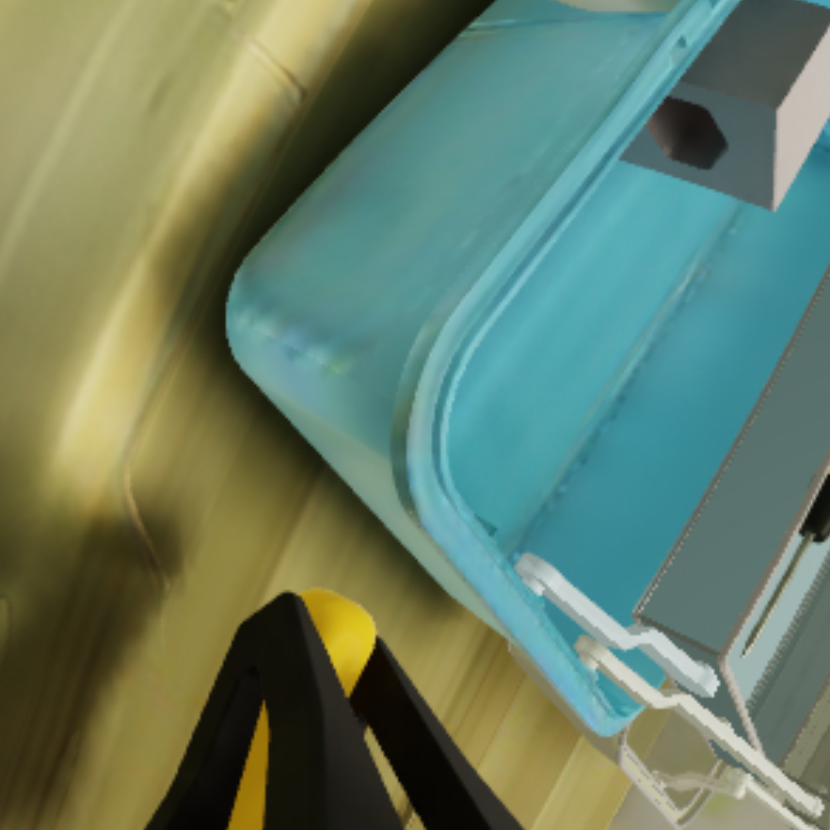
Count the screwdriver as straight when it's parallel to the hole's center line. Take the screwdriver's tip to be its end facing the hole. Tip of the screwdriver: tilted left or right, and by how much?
Left by 8°
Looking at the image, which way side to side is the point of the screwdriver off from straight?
Left
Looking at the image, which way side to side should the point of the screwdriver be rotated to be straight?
Right
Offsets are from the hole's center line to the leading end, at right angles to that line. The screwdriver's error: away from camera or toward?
Toward the camera.
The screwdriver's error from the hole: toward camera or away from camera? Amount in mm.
Toward camera, 9.3 mm.
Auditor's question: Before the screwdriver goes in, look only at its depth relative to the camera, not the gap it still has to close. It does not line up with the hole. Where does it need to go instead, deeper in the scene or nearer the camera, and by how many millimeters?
Deeper in the scene, 9.3 mm
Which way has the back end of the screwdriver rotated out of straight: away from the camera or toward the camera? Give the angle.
Away from the camera, 3°
